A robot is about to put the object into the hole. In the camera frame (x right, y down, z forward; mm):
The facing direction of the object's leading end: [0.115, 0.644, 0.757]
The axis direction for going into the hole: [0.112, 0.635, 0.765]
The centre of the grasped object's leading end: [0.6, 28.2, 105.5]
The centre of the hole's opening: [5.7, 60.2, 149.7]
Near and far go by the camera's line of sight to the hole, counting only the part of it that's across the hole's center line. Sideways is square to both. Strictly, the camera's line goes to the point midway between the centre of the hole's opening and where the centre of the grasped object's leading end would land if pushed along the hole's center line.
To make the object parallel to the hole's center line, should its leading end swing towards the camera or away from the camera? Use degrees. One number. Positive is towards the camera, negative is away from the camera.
-1

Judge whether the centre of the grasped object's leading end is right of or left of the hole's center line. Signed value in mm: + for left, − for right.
-0.2

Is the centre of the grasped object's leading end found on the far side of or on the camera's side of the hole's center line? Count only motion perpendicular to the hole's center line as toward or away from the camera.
Camera's side
